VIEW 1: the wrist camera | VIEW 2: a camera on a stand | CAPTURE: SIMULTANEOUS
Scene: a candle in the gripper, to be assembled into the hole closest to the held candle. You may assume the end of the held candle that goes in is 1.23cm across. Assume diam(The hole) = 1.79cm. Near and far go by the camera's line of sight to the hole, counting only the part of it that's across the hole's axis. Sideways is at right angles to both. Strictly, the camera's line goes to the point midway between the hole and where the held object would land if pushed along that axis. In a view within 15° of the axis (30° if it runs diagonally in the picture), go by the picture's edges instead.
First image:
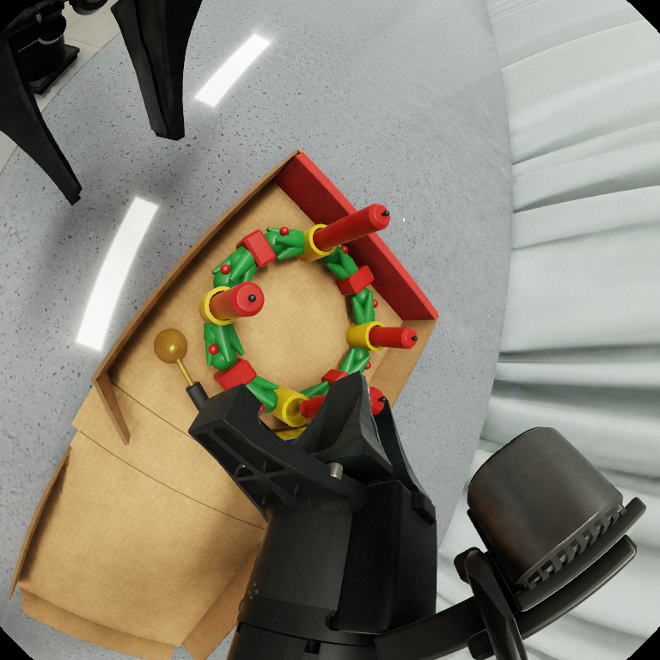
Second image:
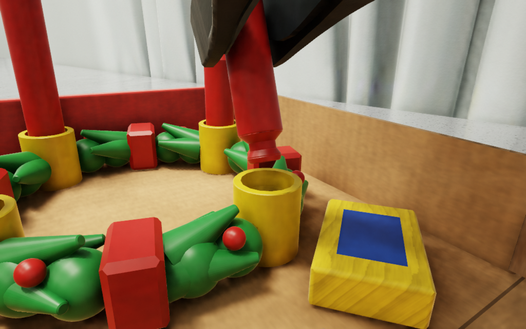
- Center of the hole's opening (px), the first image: [297, 410]
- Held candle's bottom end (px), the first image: [305, 409]
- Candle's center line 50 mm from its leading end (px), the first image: [363, 402]
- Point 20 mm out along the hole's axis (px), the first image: [311, 418]
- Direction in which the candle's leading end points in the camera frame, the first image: [-0.72, 0.26, 0.65]
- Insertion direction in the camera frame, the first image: [-0.54, -0.01, 0.84]
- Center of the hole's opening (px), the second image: [267, 179]
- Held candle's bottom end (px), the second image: [265, 161]
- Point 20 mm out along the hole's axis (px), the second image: [269, 123]
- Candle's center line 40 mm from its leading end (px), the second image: [247, 48]
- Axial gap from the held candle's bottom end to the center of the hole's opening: 5.3 mm
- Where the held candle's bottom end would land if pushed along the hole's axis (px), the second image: [264, 175]
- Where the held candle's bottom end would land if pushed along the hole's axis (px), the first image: [302, 407]

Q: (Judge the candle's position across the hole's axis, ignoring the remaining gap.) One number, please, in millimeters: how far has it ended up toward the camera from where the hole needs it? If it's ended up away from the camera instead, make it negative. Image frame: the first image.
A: -1.7 mm

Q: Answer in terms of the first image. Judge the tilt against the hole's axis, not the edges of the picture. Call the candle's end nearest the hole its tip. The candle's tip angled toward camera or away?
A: toward

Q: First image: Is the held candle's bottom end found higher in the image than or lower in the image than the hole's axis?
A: Higher

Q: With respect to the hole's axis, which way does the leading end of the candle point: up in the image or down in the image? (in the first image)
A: Down

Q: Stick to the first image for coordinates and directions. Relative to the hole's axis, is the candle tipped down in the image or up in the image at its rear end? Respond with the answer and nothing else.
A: Up
